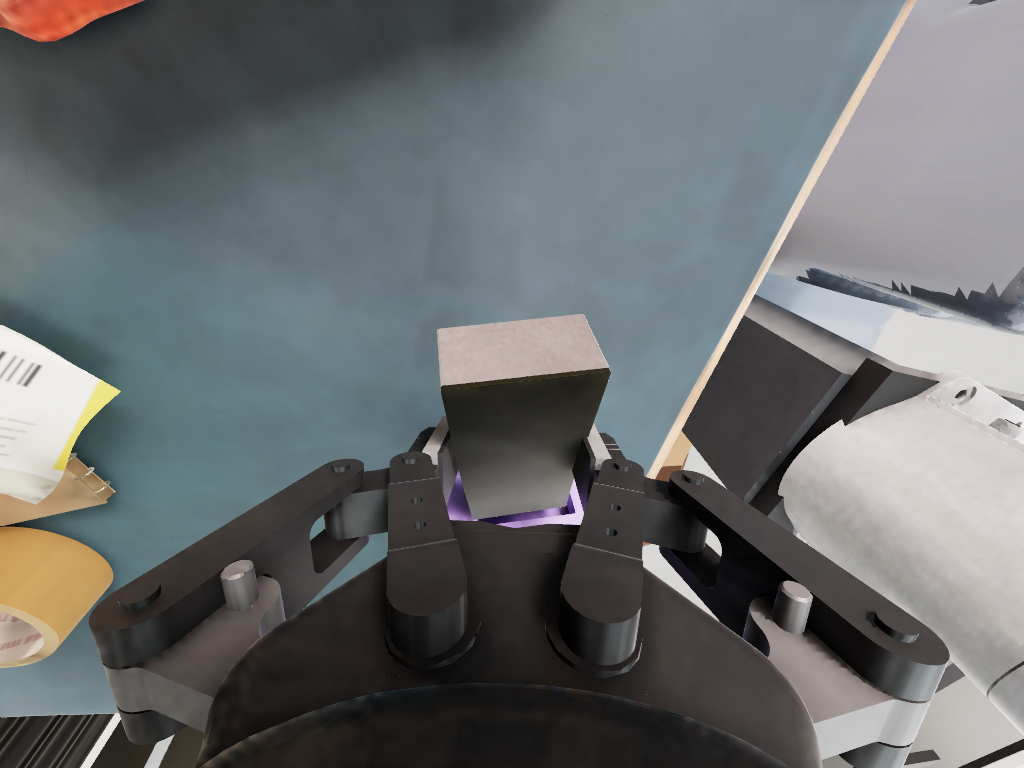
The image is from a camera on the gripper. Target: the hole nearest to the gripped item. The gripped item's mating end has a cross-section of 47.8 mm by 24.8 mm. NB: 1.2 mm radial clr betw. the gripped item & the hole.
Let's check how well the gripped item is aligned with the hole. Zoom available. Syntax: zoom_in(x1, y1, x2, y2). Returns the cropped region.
zoom_in(380, 300, 680, 600)
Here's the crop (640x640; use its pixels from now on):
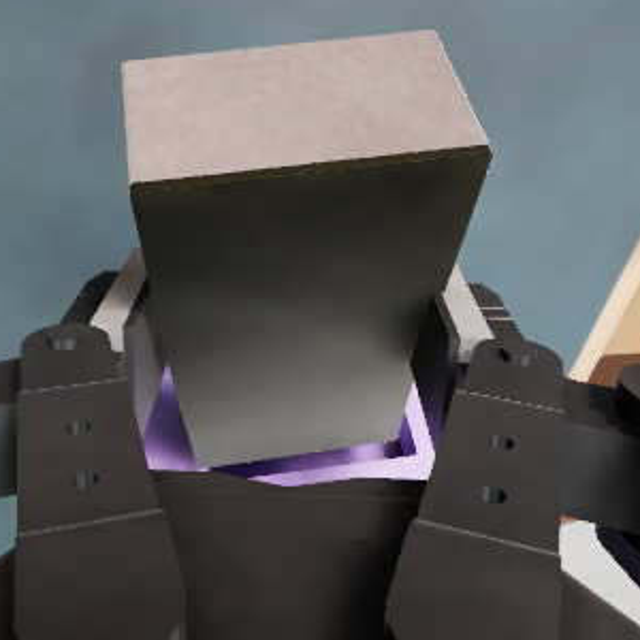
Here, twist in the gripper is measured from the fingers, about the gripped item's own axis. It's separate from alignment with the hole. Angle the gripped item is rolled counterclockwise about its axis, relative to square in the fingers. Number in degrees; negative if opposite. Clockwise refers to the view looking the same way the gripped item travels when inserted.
10
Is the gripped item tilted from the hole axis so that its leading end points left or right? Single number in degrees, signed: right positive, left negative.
-1
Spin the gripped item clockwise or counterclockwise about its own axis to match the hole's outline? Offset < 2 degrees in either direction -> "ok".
ok
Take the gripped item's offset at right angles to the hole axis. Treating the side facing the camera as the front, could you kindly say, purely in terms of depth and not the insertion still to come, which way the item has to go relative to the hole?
Toward the front
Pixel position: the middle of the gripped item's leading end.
(290, 404)
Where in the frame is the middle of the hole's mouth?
(304, 413)
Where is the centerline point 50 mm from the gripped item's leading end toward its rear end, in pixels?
(293, 309)
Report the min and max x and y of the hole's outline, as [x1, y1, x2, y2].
[199, 350, 417, 483]
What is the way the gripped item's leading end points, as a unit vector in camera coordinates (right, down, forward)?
[0.00, 0.60, 0.80]
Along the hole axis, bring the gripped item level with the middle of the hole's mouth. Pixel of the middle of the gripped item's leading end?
(290, 406)
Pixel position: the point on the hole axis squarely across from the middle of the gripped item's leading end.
(304, 411)
